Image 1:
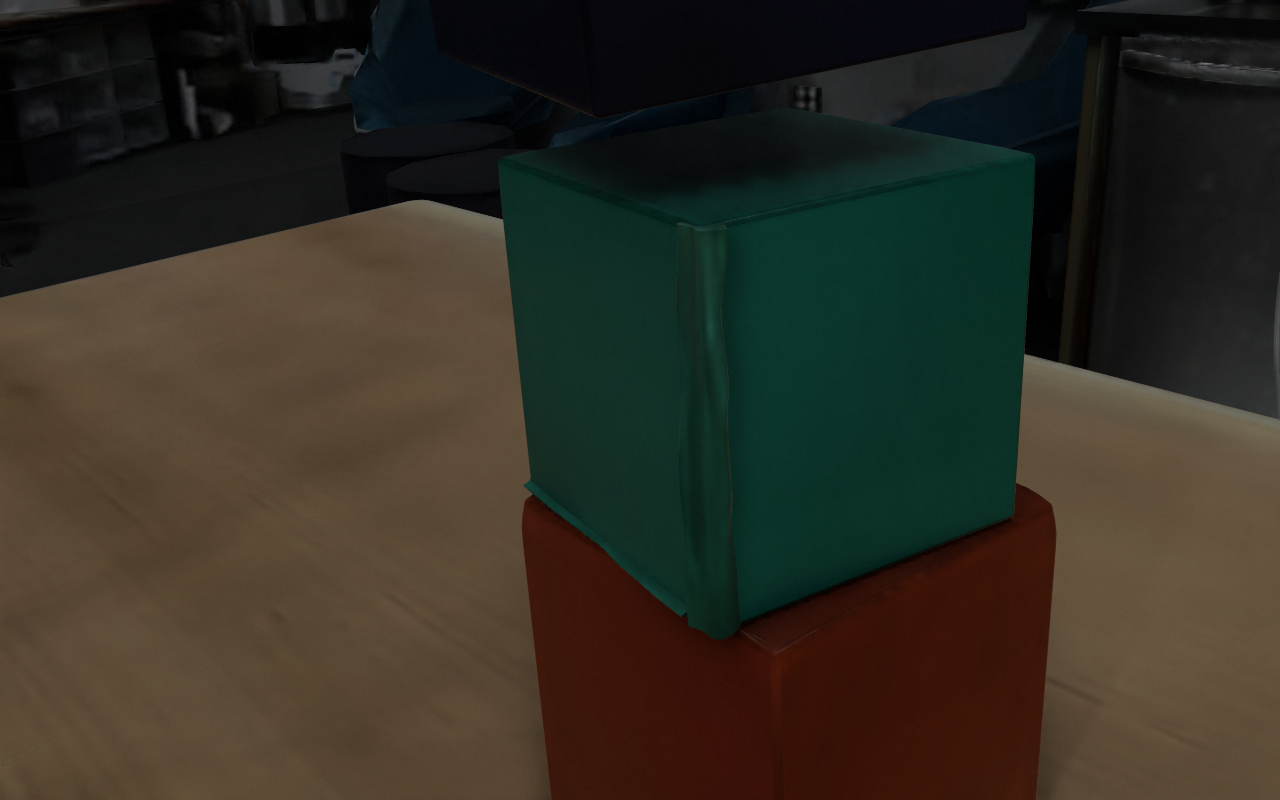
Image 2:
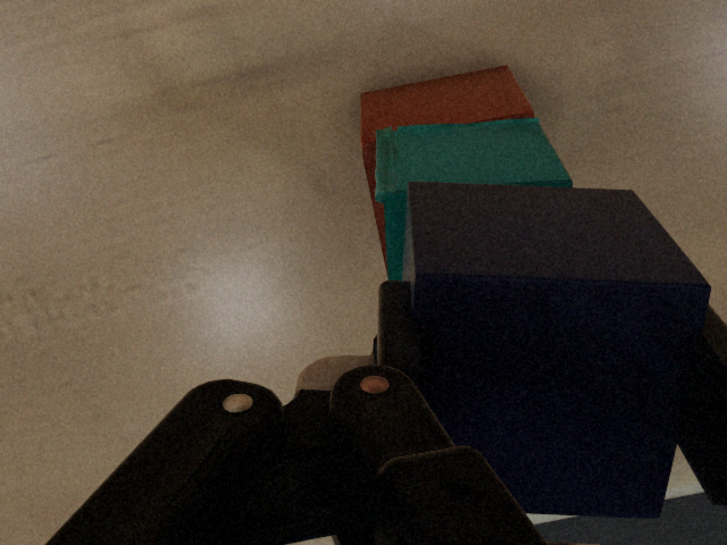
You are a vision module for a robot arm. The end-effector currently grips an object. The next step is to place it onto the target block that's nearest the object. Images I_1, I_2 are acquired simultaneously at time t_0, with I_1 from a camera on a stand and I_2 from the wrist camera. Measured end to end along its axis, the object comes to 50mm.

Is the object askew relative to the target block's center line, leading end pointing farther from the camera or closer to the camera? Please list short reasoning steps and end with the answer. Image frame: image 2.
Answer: If it were straight, the object would be seen about 30° from end-on
It's seen about 27° from end-on
Its back end leans 30 - 27 = 3° closer to the camera, so its leading end points farther from the camera
Answer: farther

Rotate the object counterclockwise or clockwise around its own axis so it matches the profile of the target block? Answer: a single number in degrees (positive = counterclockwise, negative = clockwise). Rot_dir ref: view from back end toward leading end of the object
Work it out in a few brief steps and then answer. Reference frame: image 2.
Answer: Across its leading end, its midline runs from [401, 281] to [616, 290]
Matched to the target block, that would run from [401, 291] to [617, 280]
So it's rolled about 6° clockwise
Answer: 6

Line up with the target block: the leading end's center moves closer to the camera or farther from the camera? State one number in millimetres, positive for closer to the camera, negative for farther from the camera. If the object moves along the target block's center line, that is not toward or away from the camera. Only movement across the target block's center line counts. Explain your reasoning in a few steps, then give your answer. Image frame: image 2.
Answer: Image 2: leading end at [509, 286], target block at [474, 269]
Image 1: leading end at [707, 44], target block at [755, 155]
Let g be the gap along the axis, d the offset away from image 2's camera, and s the offset to the right in image 2
s ≈ 6.8 mm
In image 2 it looks 5.5 mm out along the axis: 0.48 g + 0.88 d - 0.03 s = 5.5
In image 1 it looks 12.6 mm out along the axis: 0.98 g + 0.16 d + 0.14 s = 12.6
Solving: g = 11.9 mm, d = 0.0 mm
Answer: 0.0

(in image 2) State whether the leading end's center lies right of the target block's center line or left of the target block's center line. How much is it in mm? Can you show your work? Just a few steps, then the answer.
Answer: Leading end at [509, 286], target block at [474, 269]
Gap along the axis ≈ 12.0 mm
Pushed straight on, it lands at [501, 262]
Its miss has a component of 28.0 px right
Scale that way ≈ 4.14 px/mm
Offset = 28.0 / 4.14 = 6.8 mm
Answer: right, 6.8 mm
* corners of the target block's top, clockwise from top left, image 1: [491, 156], [788, 105], [1052, 154], [704, 231]
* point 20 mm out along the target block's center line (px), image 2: [484, 311]
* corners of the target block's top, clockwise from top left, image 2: [375, 191], [574, 178], [566, 341], [386, 351]
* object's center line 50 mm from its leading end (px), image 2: [545, 406]
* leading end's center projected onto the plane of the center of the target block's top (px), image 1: [711, 149]

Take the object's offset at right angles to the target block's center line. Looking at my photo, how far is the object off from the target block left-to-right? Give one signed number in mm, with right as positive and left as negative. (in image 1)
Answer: -5.1 mm

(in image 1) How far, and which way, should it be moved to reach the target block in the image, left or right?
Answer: 5.1 mm right
